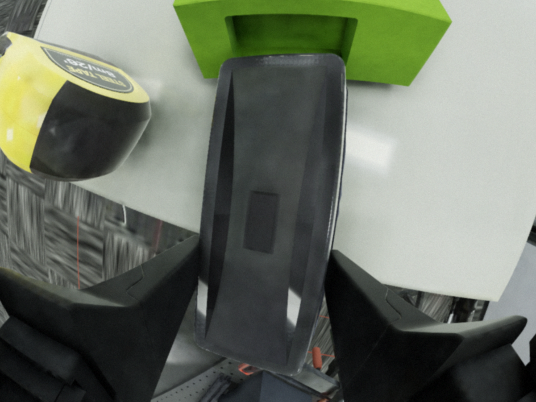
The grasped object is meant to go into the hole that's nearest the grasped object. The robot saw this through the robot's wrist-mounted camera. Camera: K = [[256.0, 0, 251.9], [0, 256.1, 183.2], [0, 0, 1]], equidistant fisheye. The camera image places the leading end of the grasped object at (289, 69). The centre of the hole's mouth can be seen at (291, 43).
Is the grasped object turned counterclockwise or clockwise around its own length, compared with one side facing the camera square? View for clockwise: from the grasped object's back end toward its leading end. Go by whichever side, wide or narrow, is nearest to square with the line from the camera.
counterclockwise

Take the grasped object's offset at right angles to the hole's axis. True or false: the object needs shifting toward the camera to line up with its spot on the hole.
True

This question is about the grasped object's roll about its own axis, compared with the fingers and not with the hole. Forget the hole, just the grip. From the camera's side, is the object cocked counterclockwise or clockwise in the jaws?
counterclockwise

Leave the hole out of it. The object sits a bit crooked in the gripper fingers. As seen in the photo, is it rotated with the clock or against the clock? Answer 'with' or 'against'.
against

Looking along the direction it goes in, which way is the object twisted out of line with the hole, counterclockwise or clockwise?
It's twisted 14° counterclockwise out of line.

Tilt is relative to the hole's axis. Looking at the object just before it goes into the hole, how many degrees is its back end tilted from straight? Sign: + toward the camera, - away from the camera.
-14°

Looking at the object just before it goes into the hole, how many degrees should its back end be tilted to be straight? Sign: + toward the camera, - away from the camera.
+14°

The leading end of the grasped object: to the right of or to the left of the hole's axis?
left

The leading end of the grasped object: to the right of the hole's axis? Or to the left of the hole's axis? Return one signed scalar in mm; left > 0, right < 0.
2

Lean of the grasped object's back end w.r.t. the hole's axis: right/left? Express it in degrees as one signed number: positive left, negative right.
6

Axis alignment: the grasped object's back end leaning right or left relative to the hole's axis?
left
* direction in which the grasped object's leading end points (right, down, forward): [0.11, -0.99, -0.02]
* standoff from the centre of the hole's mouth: 7 mm
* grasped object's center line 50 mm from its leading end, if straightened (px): (290, 186)
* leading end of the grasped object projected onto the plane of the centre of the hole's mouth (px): (288, 57)
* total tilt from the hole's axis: 15°
